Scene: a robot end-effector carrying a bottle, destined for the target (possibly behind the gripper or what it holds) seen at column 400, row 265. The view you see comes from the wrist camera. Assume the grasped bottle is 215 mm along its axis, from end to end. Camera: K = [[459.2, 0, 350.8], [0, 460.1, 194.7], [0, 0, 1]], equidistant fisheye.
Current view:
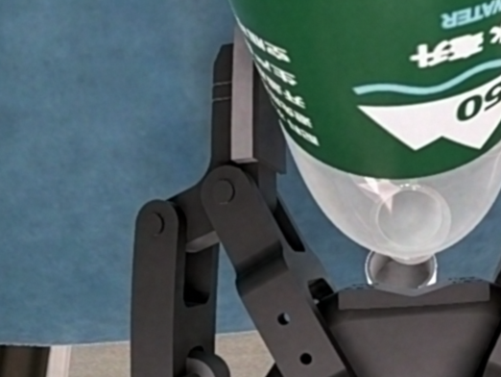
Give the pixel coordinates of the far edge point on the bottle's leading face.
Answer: (408, 209)
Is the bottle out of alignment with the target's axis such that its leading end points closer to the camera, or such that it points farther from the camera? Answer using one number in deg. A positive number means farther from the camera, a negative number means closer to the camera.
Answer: 12
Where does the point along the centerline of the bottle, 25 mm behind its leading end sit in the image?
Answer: (409, 210)
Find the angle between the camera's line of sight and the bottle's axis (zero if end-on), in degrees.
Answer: 23
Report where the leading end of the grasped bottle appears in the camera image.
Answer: (411, 236)
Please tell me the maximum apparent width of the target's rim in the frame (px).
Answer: 62
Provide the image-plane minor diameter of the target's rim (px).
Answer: 51
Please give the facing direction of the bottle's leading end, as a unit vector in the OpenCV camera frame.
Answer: [0.14, 0.48, 0.87]
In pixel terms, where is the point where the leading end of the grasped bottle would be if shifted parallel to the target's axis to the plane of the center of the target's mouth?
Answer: (411, 249)
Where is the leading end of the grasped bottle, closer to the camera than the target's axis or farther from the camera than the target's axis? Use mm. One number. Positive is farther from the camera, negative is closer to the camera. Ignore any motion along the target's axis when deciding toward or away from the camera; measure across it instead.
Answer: 7.8
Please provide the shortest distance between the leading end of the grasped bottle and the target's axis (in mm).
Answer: 9.5
